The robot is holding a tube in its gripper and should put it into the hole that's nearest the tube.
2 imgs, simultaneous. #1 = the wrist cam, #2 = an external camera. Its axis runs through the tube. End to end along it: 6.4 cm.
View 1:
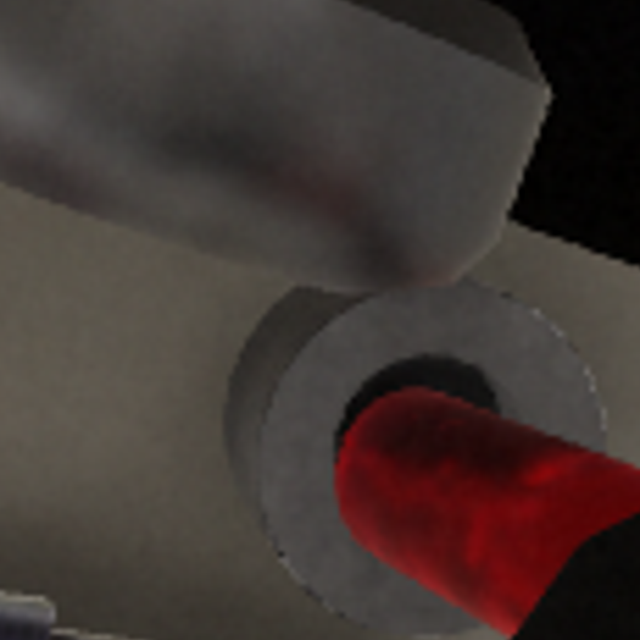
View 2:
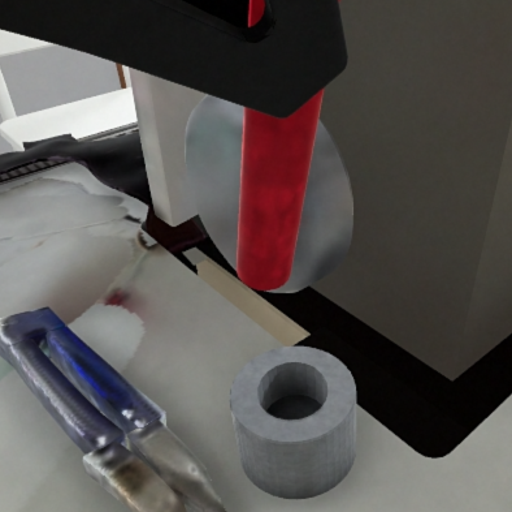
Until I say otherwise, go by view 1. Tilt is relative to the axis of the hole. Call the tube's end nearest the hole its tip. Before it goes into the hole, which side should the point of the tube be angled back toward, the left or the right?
It should be angled back toward the right.
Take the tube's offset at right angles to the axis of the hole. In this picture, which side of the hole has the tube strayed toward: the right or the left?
It has strayed toward the left.
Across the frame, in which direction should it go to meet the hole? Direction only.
right
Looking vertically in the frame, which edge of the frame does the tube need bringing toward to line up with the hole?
The bottom edge
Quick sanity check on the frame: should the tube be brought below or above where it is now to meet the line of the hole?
Below
